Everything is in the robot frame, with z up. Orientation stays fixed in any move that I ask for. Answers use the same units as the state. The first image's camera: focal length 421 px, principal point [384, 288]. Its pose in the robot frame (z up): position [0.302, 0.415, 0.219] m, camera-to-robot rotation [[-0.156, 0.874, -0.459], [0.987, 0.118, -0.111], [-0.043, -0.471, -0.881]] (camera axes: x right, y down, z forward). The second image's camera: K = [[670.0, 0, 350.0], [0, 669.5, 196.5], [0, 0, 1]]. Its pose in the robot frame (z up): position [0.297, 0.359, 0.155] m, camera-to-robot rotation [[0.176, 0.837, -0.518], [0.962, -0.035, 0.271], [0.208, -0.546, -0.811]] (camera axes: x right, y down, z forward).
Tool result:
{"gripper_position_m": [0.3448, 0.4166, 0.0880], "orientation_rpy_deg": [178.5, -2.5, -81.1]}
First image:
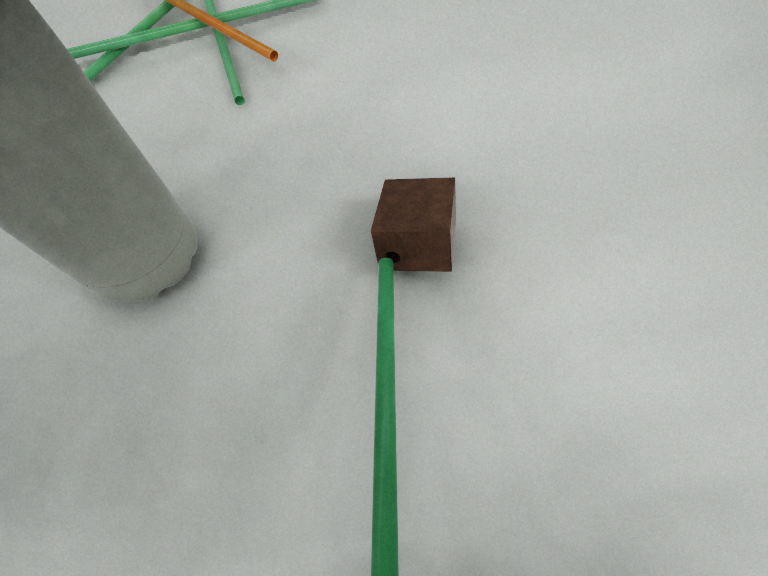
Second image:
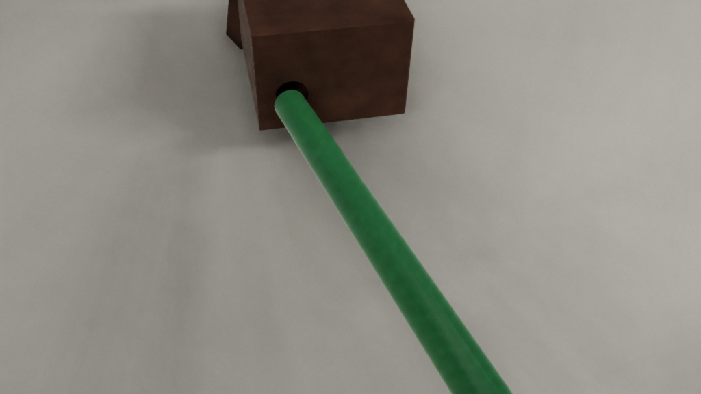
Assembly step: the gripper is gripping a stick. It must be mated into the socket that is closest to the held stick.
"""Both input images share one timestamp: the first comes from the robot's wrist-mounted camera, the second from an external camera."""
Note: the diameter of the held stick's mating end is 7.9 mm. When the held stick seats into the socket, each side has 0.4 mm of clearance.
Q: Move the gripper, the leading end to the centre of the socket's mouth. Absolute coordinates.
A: [0.3377, 0.4188, 0.0831]

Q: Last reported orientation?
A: [178.5, -2.5, -81.1]
